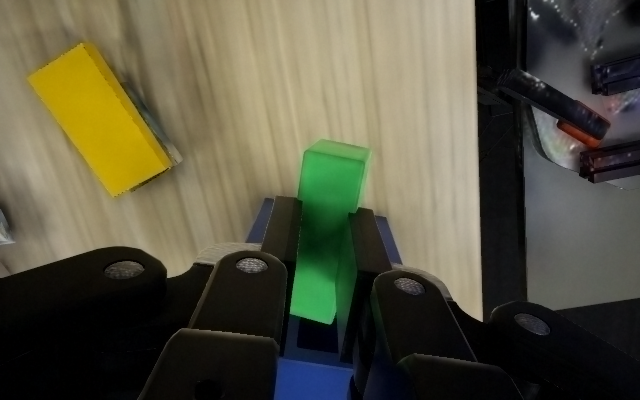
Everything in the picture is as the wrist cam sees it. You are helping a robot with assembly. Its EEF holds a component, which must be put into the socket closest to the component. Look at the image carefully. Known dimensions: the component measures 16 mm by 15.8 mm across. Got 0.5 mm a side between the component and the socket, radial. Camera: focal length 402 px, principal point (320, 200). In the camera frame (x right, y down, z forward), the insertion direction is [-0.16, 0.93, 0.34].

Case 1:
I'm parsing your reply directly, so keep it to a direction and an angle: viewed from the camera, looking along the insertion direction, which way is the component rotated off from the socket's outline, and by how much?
clockwise 13°

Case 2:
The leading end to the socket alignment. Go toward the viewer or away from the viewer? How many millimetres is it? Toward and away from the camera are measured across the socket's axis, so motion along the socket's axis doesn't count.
Toward, 1.2 mm

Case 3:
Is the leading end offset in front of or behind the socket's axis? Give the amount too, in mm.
Behind, 1.2 mm

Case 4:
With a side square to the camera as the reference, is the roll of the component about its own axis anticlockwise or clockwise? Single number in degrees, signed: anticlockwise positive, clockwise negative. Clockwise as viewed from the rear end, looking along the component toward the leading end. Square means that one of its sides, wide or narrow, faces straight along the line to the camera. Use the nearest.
-9

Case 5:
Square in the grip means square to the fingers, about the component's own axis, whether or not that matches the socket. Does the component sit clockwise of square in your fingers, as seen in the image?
Yes

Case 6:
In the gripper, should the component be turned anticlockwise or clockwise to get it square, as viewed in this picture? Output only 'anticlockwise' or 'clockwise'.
anticlockwise

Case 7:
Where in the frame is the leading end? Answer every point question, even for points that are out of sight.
(311, 305)

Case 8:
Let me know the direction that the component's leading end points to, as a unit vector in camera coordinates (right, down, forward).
[-0.16, 0.93, 0.33]

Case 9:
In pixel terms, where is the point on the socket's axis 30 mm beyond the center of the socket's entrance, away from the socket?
(343, 246)

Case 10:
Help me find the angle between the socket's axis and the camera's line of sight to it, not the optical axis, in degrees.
53°

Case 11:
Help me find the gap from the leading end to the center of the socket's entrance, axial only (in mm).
8.0 mm

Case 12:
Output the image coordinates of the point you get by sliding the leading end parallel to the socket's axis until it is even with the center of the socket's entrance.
(307, 326)
